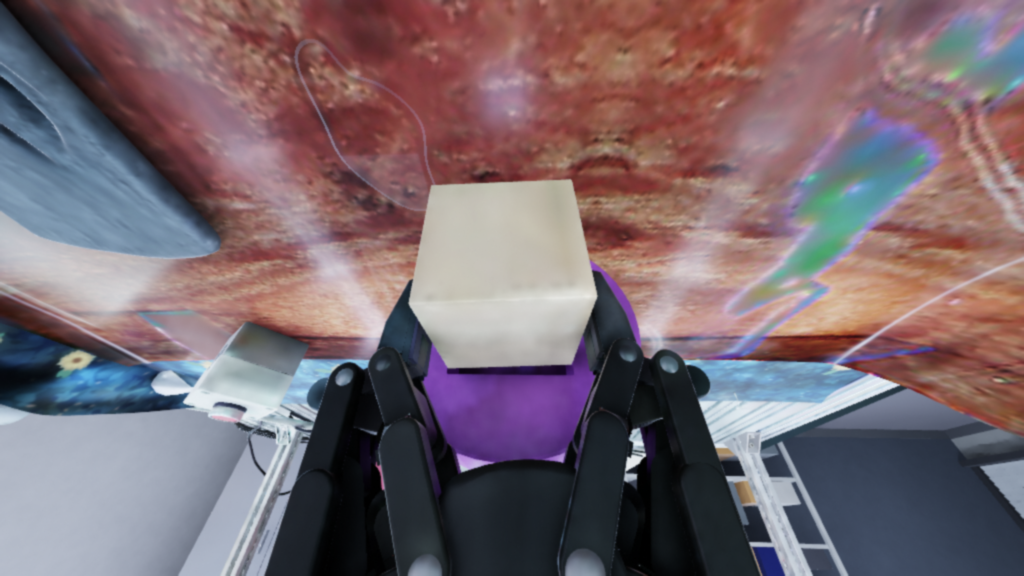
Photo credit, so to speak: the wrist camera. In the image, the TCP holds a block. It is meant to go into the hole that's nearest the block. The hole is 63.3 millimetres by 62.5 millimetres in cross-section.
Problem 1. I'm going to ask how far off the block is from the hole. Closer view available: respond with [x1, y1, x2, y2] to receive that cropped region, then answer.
[340, 130, 630, 420]
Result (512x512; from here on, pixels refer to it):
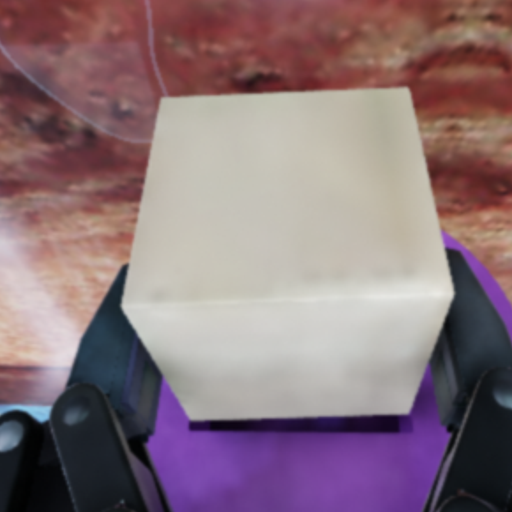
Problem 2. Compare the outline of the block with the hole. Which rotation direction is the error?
Counterclockwise
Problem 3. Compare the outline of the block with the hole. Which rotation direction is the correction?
Clockwise
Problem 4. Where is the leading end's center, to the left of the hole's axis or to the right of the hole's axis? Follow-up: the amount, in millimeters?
1.3 mm left
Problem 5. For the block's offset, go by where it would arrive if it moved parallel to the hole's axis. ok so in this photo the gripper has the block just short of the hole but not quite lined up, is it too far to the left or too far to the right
too far to the left
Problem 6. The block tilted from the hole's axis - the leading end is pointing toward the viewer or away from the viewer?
away
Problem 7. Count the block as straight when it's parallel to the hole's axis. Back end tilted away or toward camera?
toward
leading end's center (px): (297, 323)
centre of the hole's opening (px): (302, 337)
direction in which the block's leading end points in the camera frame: [0.03, 0.56, 0.83]
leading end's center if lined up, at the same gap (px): (301, 321)
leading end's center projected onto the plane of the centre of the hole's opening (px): (298, 339)
